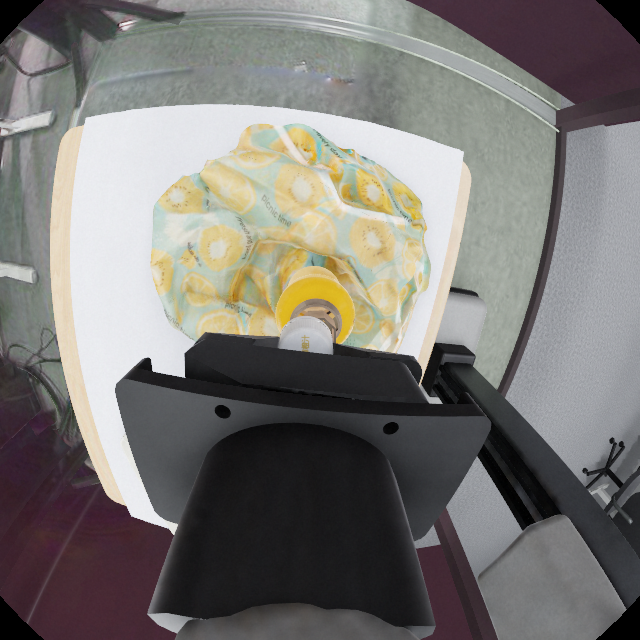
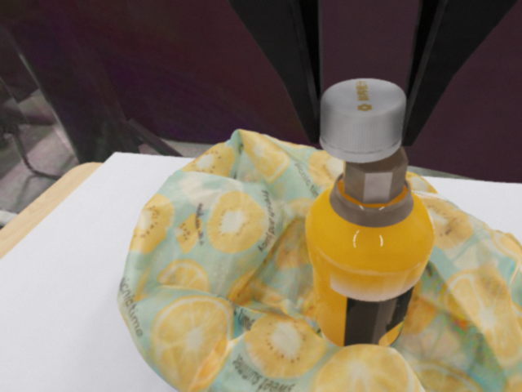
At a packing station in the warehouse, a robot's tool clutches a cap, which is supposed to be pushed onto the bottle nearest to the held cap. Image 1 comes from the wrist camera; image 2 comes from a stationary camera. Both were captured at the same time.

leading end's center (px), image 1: (305, 340)
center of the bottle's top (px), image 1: (316, 336)
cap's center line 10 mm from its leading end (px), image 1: (305, 347)
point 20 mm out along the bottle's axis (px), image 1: (317, 350)
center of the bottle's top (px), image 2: (374, 155)
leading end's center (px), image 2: (359, 139)
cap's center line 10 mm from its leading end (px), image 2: (360, 117)
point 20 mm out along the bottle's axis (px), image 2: (379, 110)
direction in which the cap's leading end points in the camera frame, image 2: [0.13, 0.74, 0.66]
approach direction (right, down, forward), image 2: [0.12, 0.75, 0.64]
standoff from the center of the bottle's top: 0.73 cm
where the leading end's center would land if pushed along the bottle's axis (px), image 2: (358, 154)
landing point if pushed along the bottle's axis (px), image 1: (305, 336)
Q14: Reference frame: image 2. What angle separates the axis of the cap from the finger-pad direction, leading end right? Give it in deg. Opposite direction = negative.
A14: -1
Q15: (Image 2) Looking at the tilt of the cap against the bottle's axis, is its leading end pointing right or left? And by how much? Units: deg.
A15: 0 degrees
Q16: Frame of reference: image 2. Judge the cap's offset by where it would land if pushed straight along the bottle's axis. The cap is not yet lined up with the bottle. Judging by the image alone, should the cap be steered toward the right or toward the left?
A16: Toward the right
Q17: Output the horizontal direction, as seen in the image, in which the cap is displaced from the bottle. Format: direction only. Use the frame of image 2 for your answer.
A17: left
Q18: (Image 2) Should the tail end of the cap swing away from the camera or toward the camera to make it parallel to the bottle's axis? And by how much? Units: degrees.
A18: 1 degree away
